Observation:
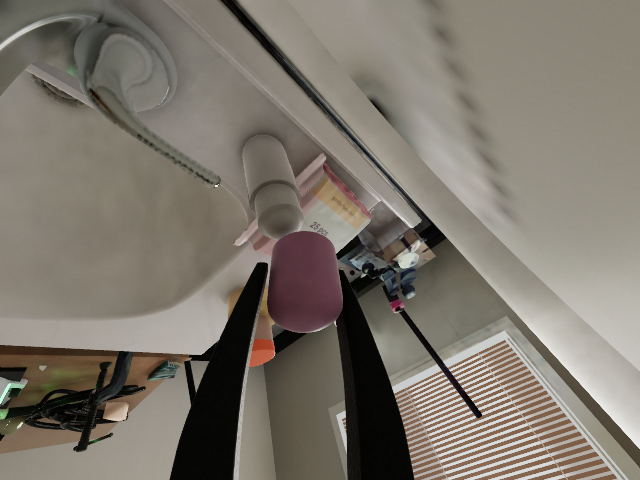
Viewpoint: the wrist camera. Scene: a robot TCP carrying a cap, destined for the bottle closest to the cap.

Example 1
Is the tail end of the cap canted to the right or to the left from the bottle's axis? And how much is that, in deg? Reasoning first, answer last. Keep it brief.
Leading end at x=304, y=255
30 mm back along its center line: x=305, y=298
If it were straight, that would be at x=317, y=299
The difference has a component of 11.8 px to the left
At about 2.05 px/mm, that's 11.8 / 2.05 = 5.8 mm
Its tail end leans asin(5.8 / 30) = 11° that way, so its leading end points to the right
Answer: 11° left

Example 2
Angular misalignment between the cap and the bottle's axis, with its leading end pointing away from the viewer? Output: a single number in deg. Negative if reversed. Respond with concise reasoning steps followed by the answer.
Leading end at x=304, y=255
30 mm back along its center line: x=305, y=298
If it were straight, that would be at x=317, y=299
The difference has a component of 3.3 px toward the viewer
At about 1.02 px/mm, that's 3.3 / 1.02 = 3.2 mm
Its tail end leans asin(3.2 / 30) = 6° that way, so its leading end points away from the viewer
Answer: +6

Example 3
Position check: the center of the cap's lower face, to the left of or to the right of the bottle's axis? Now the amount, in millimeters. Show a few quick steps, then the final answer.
Leading end at x=304, y=255, bottle at x=284, y=234
Gap along the axis ≈ 19.8 mm
Pushed straight on, it lands at x=296, y=232
Its miss has a component of 12.4 px to the right
Scale that way ≈ 1.59 px/mm
Offset = 12.4 / 1.59 = 7.8 mm
Answer: 7.8 mm right

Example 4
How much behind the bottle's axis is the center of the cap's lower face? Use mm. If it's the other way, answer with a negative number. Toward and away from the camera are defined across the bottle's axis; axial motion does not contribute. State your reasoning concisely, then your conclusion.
Leading end at x=304, y=255, bottle at x=284, y=234
Gap along the axis ≈ 19.8 mm
Pushed straight on, it lands at x=296, y=232
Its miss has a component of 1.6 px away from the viewer
Scale that way ≈ 1.13 px/mm
Offset = 1.6 / 1.13 = 1.4 mm
Answer: +1.4

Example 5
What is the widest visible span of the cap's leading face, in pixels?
64

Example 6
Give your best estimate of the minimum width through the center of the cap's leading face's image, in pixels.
45

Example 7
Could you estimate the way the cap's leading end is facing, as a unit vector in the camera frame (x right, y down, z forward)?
[-0.07, -0.66, 0.75]

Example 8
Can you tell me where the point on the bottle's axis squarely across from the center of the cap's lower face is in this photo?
x=290, y=257
